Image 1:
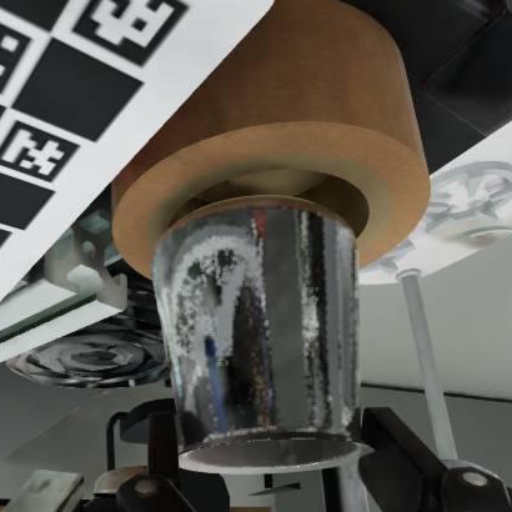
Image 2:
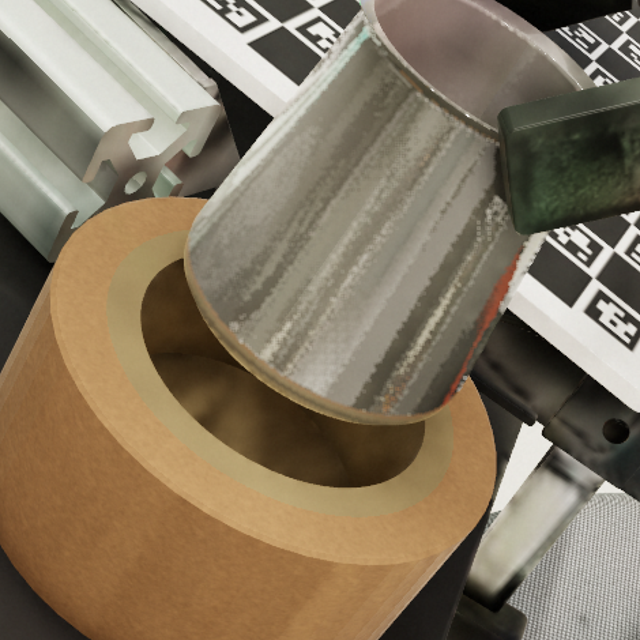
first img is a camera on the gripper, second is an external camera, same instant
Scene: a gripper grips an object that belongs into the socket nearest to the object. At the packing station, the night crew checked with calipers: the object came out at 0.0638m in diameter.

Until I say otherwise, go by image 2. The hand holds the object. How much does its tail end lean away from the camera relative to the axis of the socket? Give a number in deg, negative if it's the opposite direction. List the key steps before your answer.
Leading end at [315, 324]
50 mm back along its center line: [440, 133]
If it were straight, that would be at [440, 136]
The difference has a component of 2.7 px further from the camera
At about 2.32 px/mm, that's 2.7 / 2.32 = 1.2 mm
Its tail end leans asin(1.2 / 50) = 1° that way, so its leading end points nearer to the camera
Final answer: 1
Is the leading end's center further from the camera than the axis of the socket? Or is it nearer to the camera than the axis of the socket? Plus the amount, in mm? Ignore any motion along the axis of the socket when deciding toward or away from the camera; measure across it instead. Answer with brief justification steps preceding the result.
Image 2: leading end at [315, 324], socket at [288, 363]
Image 1: leading end at [250, 245], socket at [266, 231]
Let g be the gap along the axis, d the offset away from image 2's camera, and s the offset to the right in image 2
s ≈ 0.2 mm
In image 2 it looks 9.7 mm out along the axis: 0.81 g + 0.59 d = 9.7
In image 1 it looks 3.6 mm out along the axis: 0.86 g - 0.33 d - 0.39 s = 3.6
Solving: g = 6.9 mm, d = 6.9 mm
Final answer: Further, 6.9 mm
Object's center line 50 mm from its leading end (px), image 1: [261, 397]
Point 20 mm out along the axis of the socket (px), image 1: [272, 287]
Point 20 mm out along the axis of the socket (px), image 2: [334, 294]
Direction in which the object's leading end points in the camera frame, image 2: [-0.49, 0.67, 0.56]
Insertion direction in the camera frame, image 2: [-0.49, 0.65, 0.58]
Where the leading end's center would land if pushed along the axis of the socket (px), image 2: [300, 347]
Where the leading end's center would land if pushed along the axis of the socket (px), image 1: [248, 226]
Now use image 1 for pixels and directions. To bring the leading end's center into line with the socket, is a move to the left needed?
No
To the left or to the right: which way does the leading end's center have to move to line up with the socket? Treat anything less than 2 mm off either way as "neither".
Right
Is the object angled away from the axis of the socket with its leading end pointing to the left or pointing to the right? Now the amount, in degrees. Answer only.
Right, 1 degree
